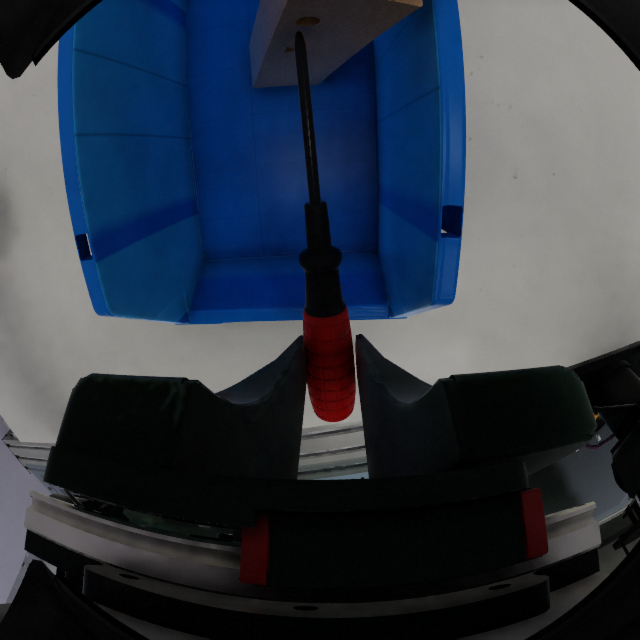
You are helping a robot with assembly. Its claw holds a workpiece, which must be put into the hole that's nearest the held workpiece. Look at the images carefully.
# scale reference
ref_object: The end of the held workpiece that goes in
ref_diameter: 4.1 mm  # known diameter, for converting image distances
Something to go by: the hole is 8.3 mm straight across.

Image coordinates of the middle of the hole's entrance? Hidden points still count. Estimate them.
x=308, y=21
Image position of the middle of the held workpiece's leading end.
x=298, y=31
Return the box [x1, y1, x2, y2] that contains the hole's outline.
[295, 16, 320, 26]
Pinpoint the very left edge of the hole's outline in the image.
x=295, y=22
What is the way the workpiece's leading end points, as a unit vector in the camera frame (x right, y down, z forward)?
[-0.09, -0.87, -0.48]
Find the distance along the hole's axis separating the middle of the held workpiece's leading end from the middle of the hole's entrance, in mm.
2 mm
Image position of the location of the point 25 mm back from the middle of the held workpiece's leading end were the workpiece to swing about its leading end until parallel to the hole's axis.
x=304, y=94
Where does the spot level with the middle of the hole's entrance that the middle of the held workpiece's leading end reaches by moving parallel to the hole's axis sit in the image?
x=298, y=26
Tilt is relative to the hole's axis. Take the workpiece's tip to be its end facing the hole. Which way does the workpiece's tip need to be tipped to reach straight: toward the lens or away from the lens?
Away from the lens, by 2°.
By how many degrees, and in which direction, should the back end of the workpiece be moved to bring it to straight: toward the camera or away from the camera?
2°, toward the camera
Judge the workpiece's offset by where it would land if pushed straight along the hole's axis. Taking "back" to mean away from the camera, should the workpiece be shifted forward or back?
forward
